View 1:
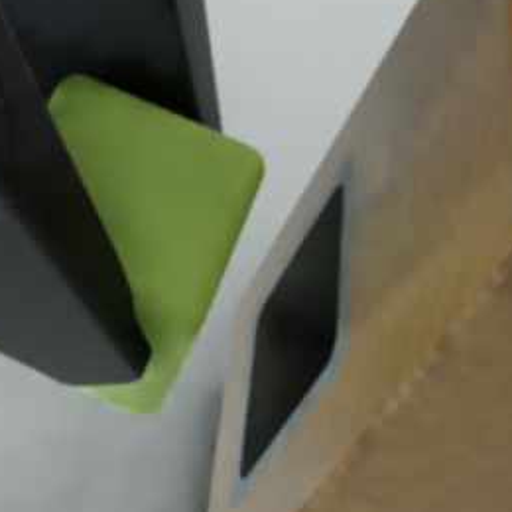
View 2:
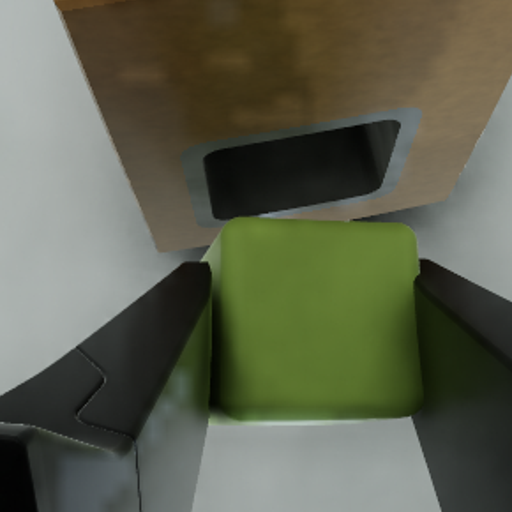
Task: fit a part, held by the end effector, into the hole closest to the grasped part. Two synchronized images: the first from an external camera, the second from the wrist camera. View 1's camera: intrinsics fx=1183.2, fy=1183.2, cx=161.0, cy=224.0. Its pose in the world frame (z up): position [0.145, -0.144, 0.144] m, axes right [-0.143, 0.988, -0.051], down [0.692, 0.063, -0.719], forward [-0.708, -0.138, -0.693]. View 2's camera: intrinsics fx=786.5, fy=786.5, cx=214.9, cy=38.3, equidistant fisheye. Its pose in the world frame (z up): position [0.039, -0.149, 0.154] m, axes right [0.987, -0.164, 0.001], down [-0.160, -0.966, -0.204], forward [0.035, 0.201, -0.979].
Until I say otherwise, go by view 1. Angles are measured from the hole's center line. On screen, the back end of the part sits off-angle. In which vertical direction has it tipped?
Up
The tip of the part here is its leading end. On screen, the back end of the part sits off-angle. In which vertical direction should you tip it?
Down
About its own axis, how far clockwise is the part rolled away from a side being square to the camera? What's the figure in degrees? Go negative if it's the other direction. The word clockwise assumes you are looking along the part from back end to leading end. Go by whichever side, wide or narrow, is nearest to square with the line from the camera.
-31
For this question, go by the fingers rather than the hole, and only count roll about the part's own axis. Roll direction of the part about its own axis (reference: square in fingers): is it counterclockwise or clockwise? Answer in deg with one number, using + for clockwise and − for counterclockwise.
+11
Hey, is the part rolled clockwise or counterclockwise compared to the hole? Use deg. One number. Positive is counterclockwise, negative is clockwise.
-13
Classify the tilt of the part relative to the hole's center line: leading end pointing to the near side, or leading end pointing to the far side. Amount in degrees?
Near side, 9 deg
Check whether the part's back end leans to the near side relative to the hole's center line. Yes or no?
No
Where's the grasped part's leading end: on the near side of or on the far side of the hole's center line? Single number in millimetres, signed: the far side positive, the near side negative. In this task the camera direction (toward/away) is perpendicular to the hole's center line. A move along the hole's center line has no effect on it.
+1.5
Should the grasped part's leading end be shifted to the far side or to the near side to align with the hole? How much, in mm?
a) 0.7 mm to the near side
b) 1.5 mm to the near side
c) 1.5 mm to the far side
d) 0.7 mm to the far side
b
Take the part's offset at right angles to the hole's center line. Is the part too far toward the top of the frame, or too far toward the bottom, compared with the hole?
Too far toward the top
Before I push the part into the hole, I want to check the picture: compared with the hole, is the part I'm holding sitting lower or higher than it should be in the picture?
higher
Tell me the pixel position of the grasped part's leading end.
x=213, y=292
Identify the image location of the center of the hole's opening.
x=291, y=330
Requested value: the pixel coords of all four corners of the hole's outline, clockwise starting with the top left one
x=344, y=173, x=336, y=354, x=237, y=489, x=257, y=313
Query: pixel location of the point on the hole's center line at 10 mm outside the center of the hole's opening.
x=212, y=304
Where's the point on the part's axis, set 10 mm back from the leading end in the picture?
x=136, y=258
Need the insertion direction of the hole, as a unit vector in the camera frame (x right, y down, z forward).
[0.94, 0.32, 0.12]
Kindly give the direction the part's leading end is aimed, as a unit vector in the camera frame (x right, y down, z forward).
[0.92, 0.39, -0.04]
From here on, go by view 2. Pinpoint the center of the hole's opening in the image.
x=300, y=175
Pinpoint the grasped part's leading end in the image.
x=300, y=240
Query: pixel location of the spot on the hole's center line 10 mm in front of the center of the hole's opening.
x=314, y=237
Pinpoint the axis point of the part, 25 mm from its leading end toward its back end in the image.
x=302, y=414
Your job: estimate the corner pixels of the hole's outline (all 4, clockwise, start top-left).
x=200, y=152, x=403, y=116, x=379, y=192, x=213, y=222
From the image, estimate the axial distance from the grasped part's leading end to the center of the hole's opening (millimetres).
10.0 mm
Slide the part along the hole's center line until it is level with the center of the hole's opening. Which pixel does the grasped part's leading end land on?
x=286, y=178
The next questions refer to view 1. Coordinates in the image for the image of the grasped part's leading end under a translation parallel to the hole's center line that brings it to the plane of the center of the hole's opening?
x=291, y=318
